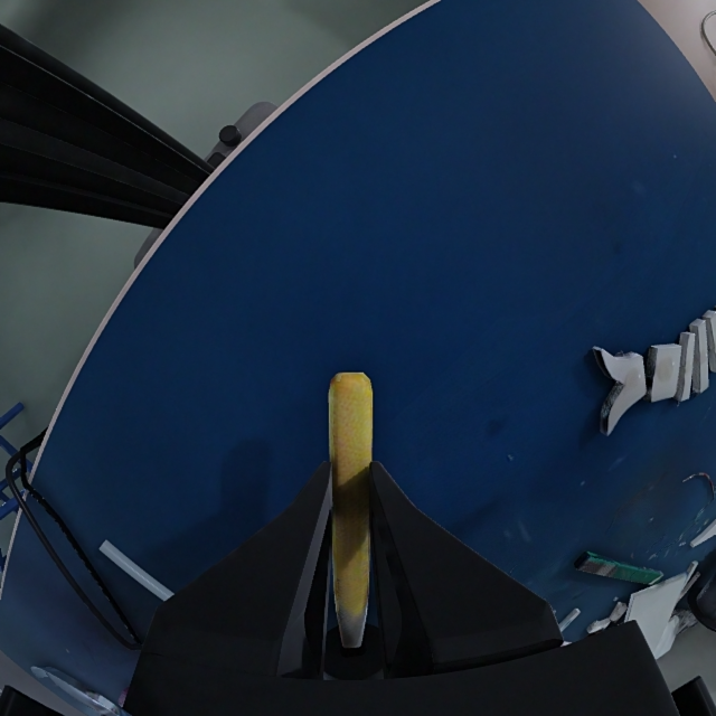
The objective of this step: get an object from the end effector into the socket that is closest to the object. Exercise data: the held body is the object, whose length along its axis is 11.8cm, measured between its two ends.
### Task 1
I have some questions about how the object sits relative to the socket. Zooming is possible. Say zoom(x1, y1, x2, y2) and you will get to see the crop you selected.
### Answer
zoom(290, 570, 410, 690)
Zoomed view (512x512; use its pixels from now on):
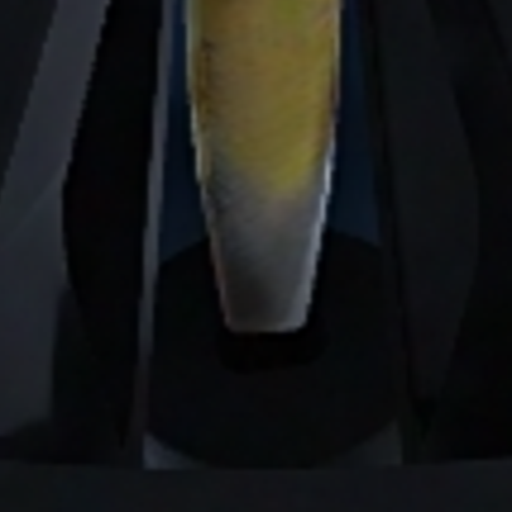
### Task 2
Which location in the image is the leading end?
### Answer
[265, 318]
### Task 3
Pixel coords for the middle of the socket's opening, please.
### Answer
[270, 340]
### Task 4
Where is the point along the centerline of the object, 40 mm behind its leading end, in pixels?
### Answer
[262, 49]
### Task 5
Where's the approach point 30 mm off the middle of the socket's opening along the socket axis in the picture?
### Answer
[227, 186]
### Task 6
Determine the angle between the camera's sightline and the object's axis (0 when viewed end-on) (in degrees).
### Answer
38 degrees
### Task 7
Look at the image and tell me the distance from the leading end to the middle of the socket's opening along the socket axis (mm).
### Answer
6 mm
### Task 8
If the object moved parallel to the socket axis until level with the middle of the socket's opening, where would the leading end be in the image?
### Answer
[273, 344]
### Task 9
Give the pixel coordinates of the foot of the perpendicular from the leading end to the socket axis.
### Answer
[263, 314]
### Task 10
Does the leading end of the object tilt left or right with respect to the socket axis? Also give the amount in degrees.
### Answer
left, 8 degrees
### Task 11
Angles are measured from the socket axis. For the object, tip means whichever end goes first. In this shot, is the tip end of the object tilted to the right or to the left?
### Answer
It's tilted to the left.
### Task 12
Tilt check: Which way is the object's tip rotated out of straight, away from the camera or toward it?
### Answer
The tip is rotated 5° toward the camera.
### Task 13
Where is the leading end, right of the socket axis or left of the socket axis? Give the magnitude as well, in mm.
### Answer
0 mm
